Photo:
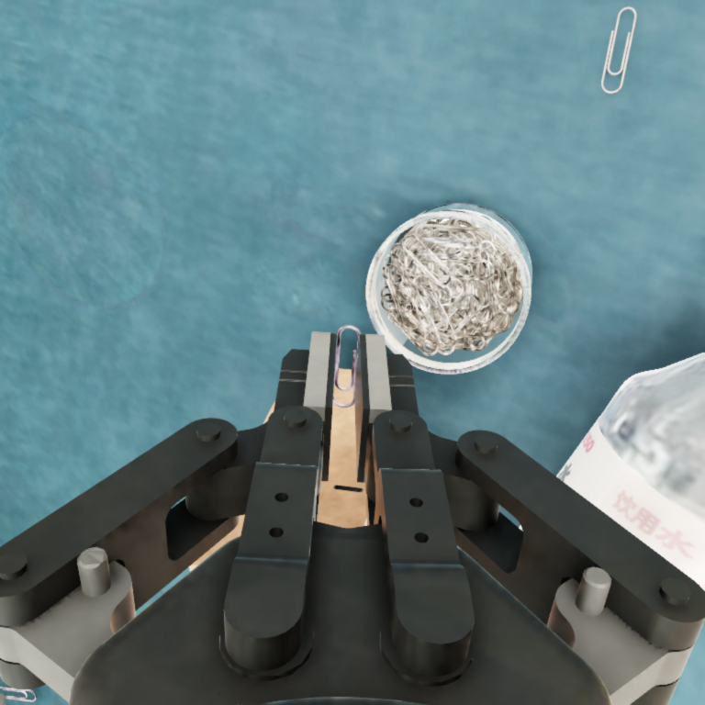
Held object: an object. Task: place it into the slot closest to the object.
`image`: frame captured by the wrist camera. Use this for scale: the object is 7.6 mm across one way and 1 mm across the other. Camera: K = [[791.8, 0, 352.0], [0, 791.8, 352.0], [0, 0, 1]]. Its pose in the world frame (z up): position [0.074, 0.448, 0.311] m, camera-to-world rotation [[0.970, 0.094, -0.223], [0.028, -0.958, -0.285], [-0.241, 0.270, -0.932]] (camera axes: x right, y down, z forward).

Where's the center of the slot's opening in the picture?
(348, 488)

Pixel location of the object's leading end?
(342, 407)

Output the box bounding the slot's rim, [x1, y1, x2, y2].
[335, 485, 361, 492]

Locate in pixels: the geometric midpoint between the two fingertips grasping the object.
(345, 376)

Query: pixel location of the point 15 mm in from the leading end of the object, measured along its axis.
(345, 366)

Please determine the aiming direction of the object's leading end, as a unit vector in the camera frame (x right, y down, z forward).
[-0.06, 0.79, 0.61]

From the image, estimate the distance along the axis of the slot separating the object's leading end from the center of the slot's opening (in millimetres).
29

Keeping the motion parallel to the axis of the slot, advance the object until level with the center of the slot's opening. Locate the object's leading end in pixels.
(347, 481)

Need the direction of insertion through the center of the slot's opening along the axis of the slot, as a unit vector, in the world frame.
[0.00, -0.96, -0.29]

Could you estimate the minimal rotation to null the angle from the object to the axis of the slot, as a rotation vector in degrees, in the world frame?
[-3, -2, 6]

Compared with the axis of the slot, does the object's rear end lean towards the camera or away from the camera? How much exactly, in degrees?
5° towards

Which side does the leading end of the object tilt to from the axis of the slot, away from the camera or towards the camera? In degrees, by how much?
5° away

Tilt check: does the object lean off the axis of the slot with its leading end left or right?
left

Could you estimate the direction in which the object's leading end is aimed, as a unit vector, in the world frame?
[-0.12, -0.93, -0.34]

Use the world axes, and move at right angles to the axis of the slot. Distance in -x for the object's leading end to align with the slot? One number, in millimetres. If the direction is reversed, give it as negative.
-1

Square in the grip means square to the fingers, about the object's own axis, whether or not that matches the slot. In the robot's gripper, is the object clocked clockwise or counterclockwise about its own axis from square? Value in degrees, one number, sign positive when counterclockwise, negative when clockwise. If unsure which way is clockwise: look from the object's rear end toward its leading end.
-8

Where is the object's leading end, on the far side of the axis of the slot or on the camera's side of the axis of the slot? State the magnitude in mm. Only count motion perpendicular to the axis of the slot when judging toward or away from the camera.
3 mm to the far side
